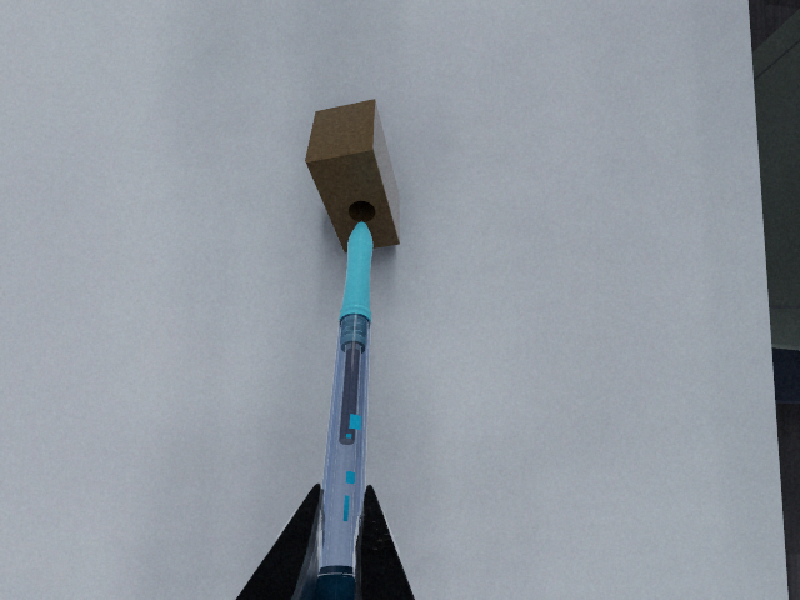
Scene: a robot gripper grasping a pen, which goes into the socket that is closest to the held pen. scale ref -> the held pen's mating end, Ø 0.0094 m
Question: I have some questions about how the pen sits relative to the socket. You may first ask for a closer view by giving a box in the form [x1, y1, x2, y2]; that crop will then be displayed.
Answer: [300, 160, 430, 290]
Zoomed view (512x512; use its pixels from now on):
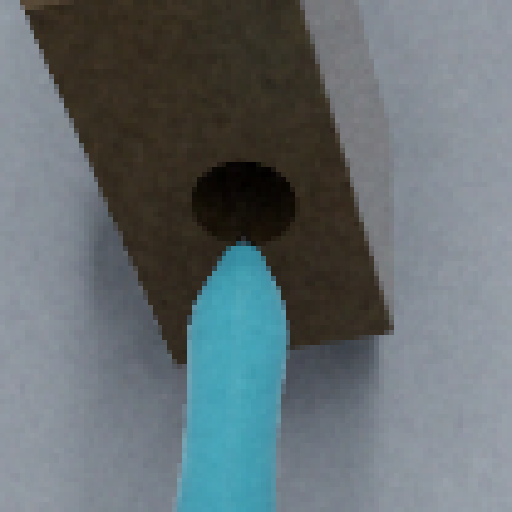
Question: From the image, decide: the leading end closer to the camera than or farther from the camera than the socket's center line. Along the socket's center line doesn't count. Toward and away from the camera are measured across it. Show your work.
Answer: Leading end at (245, 229), socket at (244, 204)
Gap along the axis ≈ 6.3 mm
Pushed straight in, it lands at (248, 190)
Its miss has a component of 14.6 px closer to the camera
Scale that way ≈ 7.49 px/mm
Offset = 14.6 / 7.49 = 1.9 mm
Answer: Closer
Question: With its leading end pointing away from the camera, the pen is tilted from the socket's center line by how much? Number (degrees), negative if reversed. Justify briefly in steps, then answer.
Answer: Leading end at (245, 229)
30 mm back along its center line: (231, 431)
If it were straight, that would be at (231, 448)
The difference has a component of 15.7 px closer to the camera
At about 7.46 px/mm, that's 15.7 / 7.46 = 2.1 mm
Its tail end leans asin(2.1 / 30) = 4° that way, so its leading end points farther from the camera
Answer: 4
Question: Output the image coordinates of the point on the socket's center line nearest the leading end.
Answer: (241, 244)
